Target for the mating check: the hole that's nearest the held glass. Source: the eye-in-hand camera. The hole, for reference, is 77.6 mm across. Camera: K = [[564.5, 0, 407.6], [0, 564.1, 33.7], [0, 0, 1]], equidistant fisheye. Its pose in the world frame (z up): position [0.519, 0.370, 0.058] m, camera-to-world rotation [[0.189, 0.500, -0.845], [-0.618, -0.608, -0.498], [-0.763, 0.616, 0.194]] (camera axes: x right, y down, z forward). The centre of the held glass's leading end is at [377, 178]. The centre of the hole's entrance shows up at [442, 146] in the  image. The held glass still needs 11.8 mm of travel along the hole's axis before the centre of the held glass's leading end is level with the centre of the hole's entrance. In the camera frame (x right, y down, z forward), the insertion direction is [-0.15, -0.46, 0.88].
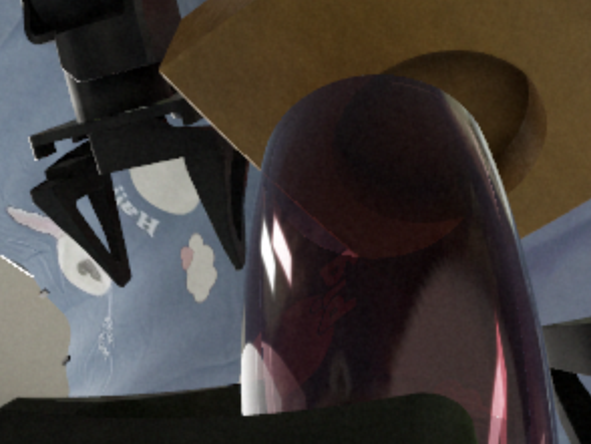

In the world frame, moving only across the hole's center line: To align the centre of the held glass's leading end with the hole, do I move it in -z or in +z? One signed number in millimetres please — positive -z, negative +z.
20
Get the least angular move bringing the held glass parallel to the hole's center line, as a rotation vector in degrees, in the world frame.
[0, -3, -9]
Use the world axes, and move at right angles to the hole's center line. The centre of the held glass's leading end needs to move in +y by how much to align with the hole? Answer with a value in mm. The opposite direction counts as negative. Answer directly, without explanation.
-14
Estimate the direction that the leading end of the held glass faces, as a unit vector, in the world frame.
[-0.97, -0.22, 0.05]
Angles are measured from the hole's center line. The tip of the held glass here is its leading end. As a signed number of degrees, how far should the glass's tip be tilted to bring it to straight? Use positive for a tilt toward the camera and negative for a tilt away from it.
+9.0°
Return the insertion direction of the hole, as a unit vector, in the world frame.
[-1.00, -0.07, 0.00]
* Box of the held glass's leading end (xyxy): [262, 74, 489, 263]
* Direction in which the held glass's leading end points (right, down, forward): [-0.09, -0.32, 0.94]
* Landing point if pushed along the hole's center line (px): [373, 156]
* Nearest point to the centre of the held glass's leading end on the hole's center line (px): [449, 168]
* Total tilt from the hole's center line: 9.1°
